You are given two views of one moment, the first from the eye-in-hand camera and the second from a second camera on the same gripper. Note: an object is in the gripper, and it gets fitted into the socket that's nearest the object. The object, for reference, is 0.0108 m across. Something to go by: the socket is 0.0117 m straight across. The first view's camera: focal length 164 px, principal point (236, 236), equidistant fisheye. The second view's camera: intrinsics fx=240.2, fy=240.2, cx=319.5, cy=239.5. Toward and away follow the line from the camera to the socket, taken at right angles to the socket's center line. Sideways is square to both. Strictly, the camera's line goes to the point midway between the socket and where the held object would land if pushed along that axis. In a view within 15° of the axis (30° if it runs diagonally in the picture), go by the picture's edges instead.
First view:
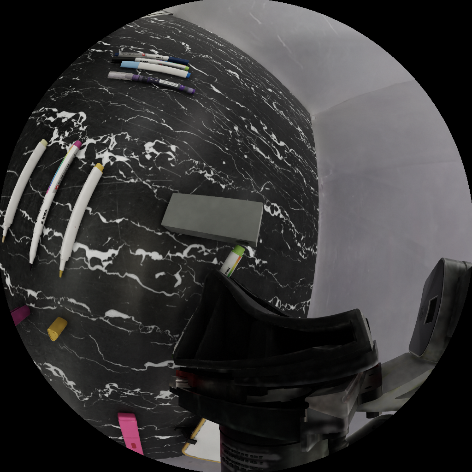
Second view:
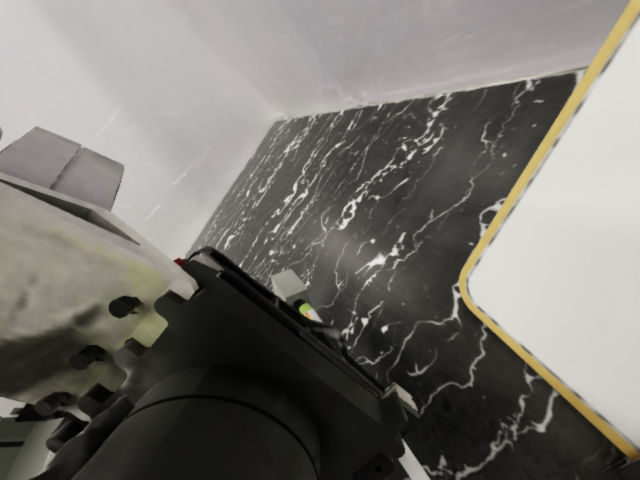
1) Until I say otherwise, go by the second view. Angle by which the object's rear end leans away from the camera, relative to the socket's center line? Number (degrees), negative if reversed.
20
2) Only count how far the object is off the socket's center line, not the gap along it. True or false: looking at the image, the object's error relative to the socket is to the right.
True
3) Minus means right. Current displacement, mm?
-2.4 mm
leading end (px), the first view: (241, 246)
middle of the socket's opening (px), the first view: (242, 242)
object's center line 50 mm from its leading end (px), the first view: (211, 295)
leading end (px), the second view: (303, 306)
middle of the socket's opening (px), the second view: (298, 305)
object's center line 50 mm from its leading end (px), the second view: (341, 362)
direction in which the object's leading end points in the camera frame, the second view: [-0.56, -0.60, 0.57]
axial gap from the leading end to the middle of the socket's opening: 3.2 mm
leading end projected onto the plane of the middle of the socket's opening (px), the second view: (301, 304)
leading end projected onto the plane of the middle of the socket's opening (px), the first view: (241, 243)
